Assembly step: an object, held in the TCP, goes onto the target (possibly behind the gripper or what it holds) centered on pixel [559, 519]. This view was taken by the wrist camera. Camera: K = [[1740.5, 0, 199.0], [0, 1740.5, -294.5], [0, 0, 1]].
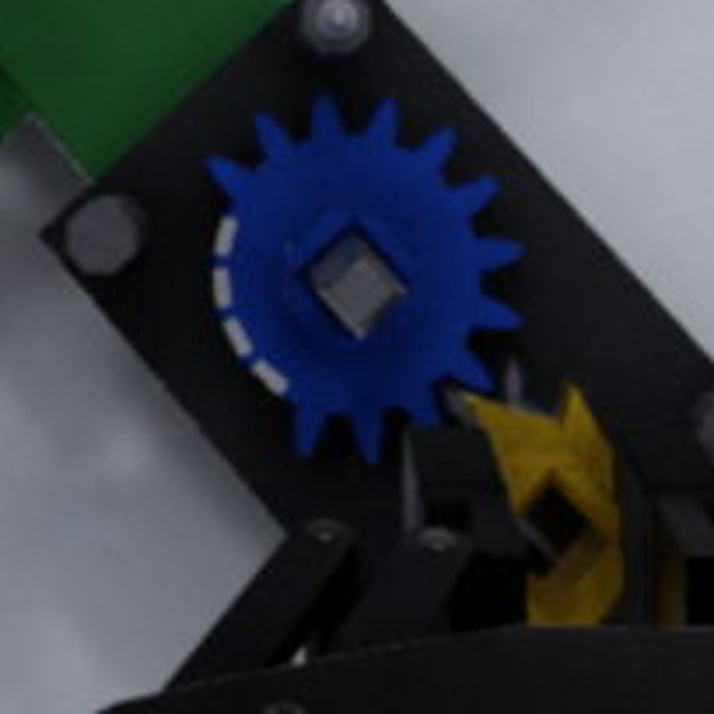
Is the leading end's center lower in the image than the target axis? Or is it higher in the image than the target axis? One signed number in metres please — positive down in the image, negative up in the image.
-0.0004

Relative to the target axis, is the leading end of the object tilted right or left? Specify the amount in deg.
Left, 0.1 degrees
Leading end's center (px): [535, 519]
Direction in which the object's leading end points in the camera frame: [0.03, 0.24, 0.97]

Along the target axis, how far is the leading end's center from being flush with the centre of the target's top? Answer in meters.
Can't tell exactly when looking along the axis: about 0.0000 to 0.0160 m. A side view would help.
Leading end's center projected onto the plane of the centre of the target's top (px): [533, 515]
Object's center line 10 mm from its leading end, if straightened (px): [550, 538]
